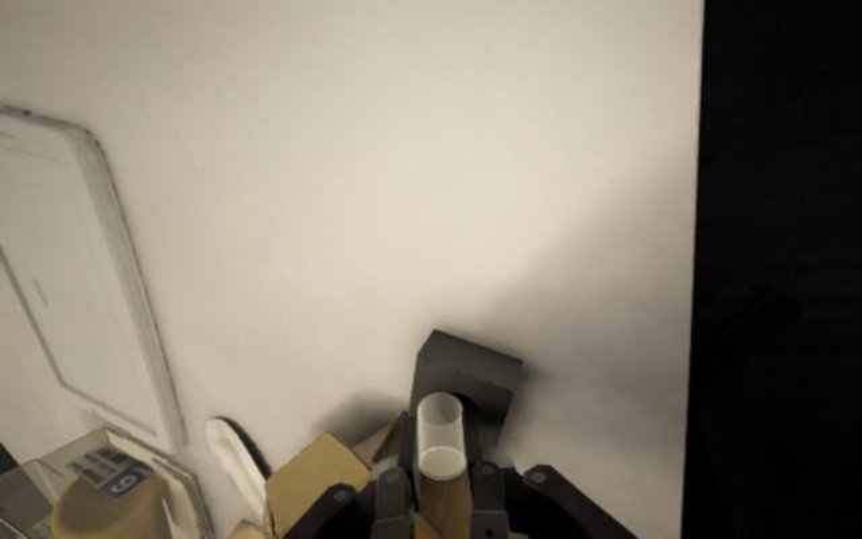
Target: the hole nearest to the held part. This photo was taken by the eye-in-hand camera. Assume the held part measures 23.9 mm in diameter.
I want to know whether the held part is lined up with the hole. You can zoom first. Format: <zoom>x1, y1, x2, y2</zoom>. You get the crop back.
<zoom>350, 360, 490, 500</zoom>
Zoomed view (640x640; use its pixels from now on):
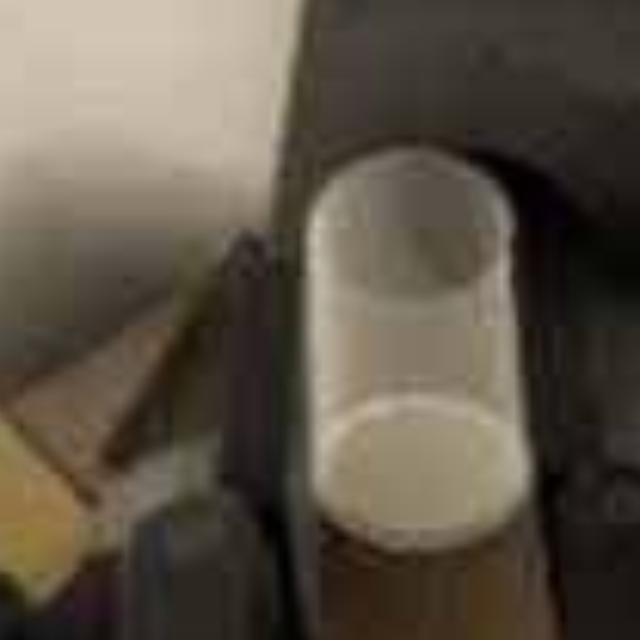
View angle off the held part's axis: 44 degrees
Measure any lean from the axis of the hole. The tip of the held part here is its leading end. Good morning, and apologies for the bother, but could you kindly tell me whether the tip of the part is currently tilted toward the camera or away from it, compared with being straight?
Away
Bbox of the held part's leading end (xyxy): [308, 149, 513, 306]
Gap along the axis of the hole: 4.8 mm
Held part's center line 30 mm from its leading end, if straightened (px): (308, 439)
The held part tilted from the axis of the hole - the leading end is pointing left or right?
Left
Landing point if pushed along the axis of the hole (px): (424, 201)
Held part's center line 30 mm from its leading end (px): (420, 451)
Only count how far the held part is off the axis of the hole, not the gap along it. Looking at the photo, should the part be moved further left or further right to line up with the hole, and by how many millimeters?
Further right, 8.9 mm
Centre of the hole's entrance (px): (494, 233)
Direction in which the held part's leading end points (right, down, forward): [-0.01, -0.41, 0.91]
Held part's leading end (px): (410, 229)
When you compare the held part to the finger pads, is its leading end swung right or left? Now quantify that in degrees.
0 degrees
